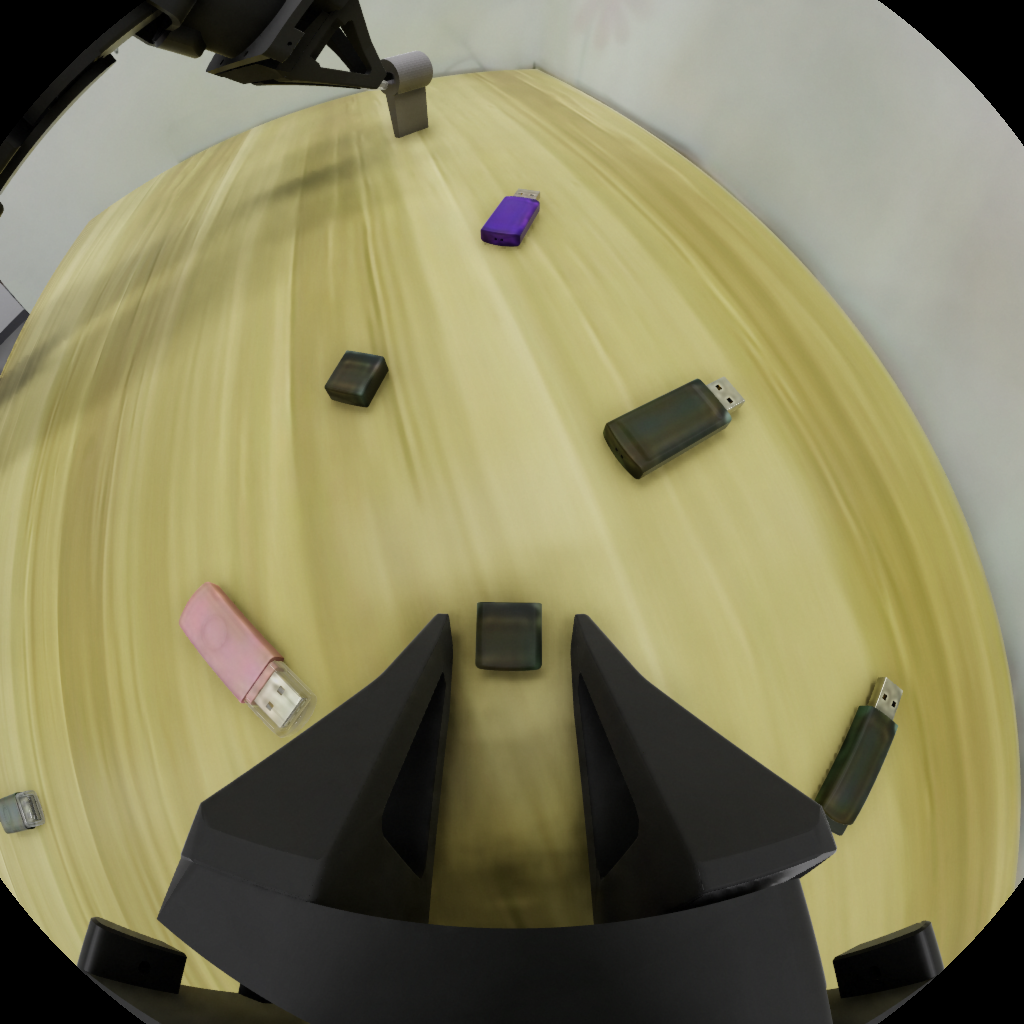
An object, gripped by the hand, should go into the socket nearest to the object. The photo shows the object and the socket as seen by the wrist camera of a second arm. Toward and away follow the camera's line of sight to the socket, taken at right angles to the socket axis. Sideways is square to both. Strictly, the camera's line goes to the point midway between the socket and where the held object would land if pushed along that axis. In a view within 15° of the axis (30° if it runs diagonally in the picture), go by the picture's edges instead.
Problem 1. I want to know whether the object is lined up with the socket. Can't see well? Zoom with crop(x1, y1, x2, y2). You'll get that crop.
crop(330, 30, 430, 130)
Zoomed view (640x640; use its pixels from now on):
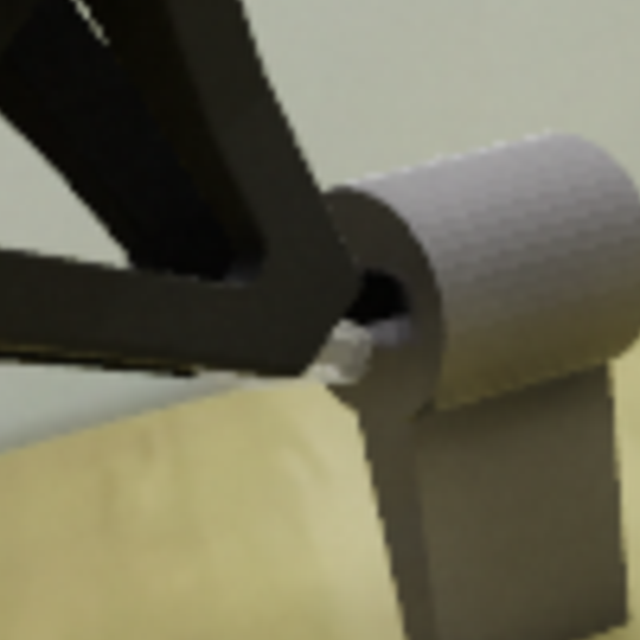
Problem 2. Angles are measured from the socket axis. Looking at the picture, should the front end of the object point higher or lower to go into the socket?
higher
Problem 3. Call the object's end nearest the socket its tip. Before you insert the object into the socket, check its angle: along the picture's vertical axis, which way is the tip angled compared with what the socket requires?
Down
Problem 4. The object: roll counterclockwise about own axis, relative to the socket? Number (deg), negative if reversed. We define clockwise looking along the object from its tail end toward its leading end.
-14
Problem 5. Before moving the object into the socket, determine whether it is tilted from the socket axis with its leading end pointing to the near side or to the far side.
far side
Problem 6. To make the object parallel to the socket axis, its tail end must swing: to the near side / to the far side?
far side
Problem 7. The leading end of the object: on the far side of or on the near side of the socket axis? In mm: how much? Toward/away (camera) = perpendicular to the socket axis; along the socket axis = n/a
far side, 1.6 mm
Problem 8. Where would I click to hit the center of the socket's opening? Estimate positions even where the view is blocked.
(363, 306)
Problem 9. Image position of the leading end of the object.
(332, 342)
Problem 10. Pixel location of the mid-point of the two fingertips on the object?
(280, 330)
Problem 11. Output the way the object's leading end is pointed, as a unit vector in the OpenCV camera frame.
[0.61, -0.61, 0.51]
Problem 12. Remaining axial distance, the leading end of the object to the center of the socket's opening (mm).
4.0 mm
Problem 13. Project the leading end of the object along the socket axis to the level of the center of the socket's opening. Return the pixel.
(363, 332)
